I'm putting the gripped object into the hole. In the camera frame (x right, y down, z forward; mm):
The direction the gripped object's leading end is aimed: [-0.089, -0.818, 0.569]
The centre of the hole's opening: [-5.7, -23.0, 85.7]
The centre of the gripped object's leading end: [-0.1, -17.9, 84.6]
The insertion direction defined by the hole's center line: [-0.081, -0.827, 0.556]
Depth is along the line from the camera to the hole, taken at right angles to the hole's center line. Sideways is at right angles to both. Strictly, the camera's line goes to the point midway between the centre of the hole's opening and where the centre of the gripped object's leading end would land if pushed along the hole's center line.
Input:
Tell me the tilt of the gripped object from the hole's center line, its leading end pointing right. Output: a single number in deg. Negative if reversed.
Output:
-1

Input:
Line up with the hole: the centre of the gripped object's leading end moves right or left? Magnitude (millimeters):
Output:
left, 5.1 mm

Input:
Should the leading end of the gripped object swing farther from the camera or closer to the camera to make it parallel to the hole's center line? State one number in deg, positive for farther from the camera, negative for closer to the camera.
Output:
-1

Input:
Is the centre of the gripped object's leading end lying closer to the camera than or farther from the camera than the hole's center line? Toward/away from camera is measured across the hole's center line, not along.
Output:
farther
